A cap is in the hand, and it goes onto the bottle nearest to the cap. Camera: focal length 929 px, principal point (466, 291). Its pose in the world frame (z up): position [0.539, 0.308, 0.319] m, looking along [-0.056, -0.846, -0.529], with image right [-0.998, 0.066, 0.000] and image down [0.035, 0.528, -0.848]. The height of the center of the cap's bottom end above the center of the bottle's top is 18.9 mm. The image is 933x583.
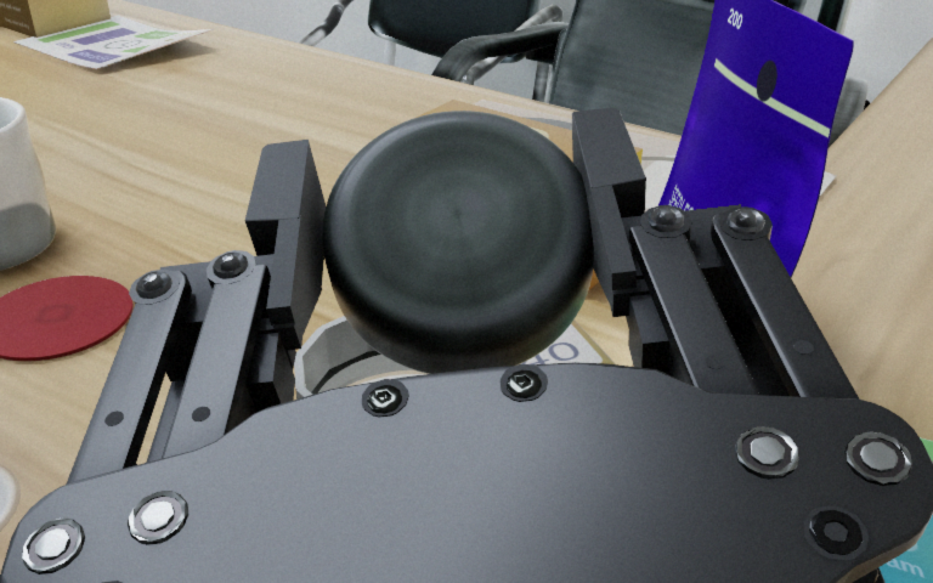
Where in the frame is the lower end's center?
(461, 255)

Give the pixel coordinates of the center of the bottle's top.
(399, 360)

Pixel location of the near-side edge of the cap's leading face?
(471, 378)

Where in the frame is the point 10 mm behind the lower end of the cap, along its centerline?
(458, 223)

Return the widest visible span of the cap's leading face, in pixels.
263 px

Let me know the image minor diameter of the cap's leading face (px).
230 px

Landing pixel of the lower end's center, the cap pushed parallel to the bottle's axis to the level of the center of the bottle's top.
(461, 353)

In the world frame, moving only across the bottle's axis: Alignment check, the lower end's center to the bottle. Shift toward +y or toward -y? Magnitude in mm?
+y, 1 mm

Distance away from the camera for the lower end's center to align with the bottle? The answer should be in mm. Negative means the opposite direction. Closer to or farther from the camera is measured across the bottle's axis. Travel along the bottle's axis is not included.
-2

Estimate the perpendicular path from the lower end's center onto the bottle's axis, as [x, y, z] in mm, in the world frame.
[10.5, 1.5, 0.0]

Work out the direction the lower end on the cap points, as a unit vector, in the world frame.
[-0.06, -0.52, -0.85]

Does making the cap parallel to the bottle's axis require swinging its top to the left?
No

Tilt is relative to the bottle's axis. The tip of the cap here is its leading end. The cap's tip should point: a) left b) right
a

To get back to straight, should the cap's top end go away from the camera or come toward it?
Away

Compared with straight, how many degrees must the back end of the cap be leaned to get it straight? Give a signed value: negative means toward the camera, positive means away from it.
+32°
